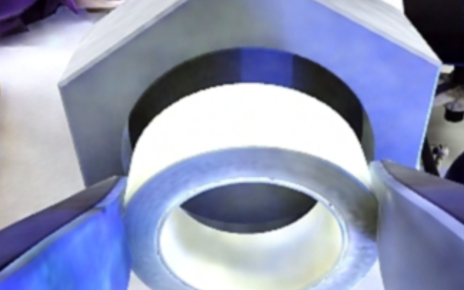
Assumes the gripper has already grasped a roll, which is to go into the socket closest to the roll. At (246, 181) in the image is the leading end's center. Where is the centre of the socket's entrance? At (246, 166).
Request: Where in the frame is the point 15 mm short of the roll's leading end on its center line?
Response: (250, 237)
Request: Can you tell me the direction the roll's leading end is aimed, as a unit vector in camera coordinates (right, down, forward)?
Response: [0.03, -0.70, 0.72]
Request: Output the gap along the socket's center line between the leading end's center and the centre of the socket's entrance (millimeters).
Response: 4.2 mm
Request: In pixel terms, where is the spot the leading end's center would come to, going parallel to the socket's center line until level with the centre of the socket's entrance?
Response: (245, 168)
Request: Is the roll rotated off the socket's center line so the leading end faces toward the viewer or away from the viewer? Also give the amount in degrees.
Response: toward, 5°
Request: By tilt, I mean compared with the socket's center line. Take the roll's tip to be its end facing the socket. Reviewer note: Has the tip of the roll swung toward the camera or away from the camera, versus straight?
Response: The tip has swung 5° toward the camera.
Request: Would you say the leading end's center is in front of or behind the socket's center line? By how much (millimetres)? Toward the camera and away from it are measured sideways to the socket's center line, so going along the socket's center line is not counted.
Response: behind, 0.7 mm
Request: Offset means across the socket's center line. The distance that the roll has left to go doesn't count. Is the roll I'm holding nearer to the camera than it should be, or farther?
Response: It's farther than it should be.
